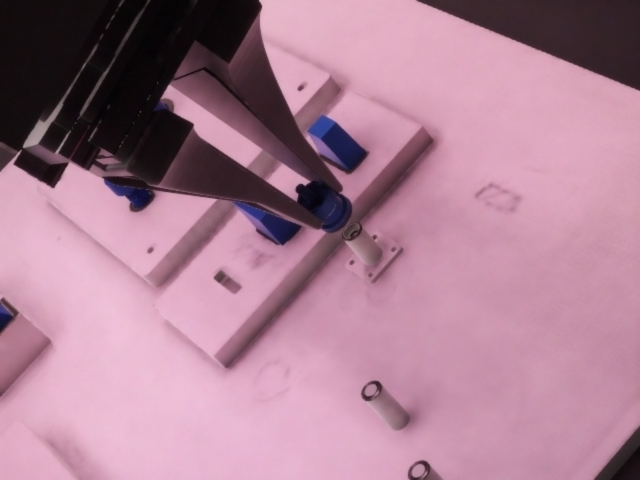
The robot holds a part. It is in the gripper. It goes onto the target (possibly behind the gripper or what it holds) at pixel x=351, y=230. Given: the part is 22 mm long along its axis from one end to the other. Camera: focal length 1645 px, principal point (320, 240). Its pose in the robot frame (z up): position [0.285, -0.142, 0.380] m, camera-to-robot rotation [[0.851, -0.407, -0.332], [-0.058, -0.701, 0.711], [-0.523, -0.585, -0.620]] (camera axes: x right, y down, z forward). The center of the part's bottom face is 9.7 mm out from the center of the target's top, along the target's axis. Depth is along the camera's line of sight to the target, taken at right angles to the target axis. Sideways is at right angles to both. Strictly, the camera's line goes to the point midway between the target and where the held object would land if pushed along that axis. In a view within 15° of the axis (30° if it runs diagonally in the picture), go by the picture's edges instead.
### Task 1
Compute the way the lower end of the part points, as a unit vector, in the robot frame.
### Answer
[0.10, 0.18, -0.98]

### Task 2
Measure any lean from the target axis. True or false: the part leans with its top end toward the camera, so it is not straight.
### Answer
True

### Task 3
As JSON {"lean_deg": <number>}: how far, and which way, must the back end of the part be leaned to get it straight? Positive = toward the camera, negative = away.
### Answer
{"lean_deg": -7}

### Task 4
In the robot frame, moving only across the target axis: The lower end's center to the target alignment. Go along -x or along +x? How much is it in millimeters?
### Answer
0 mm

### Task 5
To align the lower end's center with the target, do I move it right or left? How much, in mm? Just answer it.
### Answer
0 mm

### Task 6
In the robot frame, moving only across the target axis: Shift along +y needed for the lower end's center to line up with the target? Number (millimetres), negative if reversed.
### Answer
0

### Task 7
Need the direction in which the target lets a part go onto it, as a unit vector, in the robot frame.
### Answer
[0.00, 0.00, -1.00]

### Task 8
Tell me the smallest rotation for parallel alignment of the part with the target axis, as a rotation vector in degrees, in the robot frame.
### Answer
[-10, 6, 0]

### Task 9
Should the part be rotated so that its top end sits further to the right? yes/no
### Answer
yes

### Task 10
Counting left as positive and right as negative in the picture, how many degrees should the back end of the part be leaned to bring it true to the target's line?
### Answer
-9°

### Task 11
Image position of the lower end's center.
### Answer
(336, 215)

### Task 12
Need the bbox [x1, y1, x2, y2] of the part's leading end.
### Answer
[320, 196, 353, 233]

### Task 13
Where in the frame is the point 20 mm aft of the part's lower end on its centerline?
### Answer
(302, 190)

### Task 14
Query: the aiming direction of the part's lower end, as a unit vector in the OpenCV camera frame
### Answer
[0.59, 0.41, 0.70]

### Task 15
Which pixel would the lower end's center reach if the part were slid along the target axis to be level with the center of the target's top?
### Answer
(350, 231)
